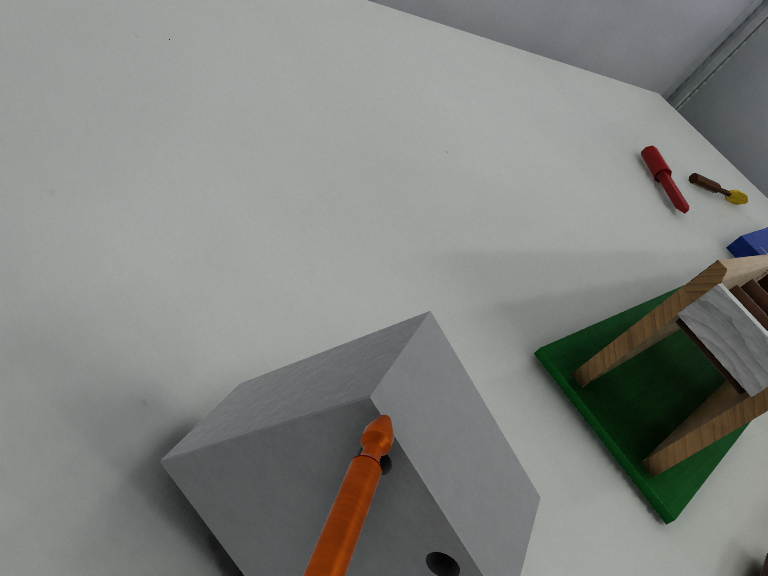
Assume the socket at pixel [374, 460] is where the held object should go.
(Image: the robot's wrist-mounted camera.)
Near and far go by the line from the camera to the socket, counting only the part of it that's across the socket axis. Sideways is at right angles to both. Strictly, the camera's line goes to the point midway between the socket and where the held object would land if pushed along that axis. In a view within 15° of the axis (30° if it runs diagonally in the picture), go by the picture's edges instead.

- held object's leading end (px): (385,418)
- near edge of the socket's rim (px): (381,449)
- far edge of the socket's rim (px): (367,471)
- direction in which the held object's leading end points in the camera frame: [0.25, -0.47, 0.85]
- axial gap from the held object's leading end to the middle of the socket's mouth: 1.6 mm
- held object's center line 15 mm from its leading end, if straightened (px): (346,479)
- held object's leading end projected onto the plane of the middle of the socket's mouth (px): (389,412)
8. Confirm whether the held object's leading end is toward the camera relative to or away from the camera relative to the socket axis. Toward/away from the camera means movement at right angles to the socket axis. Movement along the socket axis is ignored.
toward
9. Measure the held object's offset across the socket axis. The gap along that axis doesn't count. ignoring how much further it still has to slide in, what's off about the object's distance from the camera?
it's too close
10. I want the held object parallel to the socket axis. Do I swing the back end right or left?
left
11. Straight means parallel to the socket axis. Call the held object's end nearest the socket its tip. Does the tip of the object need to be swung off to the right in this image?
Yes.
